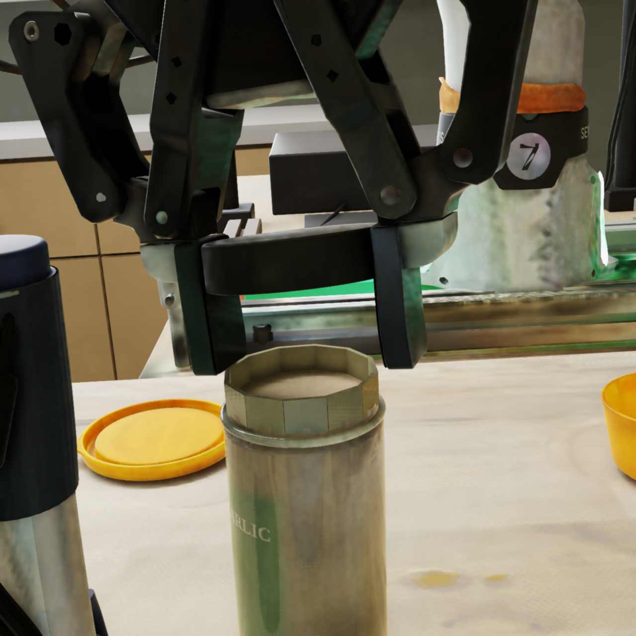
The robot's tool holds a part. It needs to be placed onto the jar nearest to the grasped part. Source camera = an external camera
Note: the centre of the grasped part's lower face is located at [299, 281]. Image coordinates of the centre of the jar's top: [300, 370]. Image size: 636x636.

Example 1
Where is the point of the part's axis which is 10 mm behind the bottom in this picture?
[294, 245]

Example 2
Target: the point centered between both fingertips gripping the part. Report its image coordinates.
[310, 373]

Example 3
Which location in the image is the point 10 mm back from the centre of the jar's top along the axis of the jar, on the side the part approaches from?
[298, 336]

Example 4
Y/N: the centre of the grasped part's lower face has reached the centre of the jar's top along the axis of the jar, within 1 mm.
No

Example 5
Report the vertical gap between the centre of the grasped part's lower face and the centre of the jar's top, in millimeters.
27.2 mm

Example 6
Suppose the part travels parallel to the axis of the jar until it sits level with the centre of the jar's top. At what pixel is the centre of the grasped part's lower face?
[305, 376]

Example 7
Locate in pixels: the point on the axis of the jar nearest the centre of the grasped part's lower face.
[294, 277]

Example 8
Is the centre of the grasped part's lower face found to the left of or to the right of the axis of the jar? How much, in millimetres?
Right, 1.4 mm

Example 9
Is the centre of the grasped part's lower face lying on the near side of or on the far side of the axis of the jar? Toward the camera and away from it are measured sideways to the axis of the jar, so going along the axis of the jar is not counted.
Near side

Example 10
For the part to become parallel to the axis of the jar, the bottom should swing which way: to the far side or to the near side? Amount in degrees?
Far side, 10°

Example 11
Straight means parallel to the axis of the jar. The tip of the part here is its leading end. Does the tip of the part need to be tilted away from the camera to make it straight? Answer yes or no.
yes

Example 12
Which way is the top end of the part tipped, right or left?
It's tipped left.

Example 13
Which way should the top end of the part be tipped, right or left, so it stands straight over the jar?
It should be tipped right.

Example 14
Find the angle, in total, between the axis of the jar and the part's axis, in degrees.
10°
